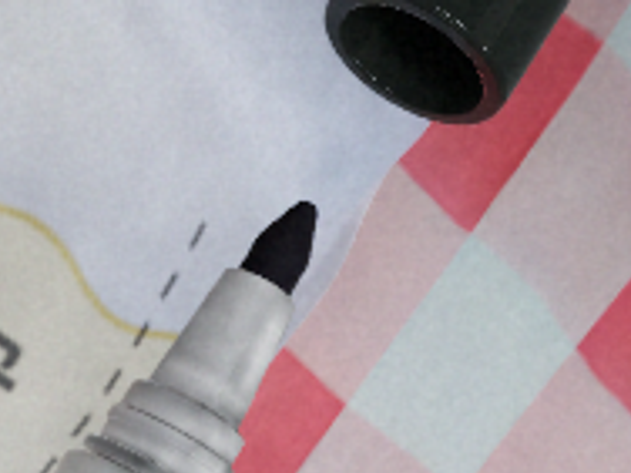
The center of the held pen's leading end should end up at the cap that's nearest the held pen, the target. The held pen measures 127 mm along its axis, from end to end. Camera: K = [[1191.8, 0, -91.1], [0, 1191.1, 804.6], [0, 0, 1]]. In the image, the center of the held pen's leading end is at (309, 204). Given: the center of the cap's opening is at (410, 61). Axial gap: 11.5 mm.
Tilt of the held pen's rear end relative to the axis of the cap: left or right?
right
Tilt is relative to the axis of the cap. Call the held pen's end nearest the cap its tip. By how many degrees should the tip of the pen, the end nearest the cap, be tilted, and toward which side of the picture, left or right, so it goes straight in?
3.1° to the right
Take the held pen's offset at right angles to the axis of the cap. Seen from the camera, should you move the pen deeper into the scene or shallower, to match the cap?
Shallower
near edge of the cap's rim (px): (433, 26)
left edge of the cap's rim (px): (342, 19)
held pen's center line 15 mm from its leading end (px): (213, 369)
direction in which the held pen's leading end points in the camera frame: [0.48, -0.84, -0.24]
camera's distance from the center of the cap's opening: 11.9 cm
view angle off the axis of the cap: 66.8°
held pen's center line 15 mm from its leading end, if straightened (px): (206, 364)
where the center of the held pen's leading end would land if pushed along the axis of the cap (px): (394, 74)
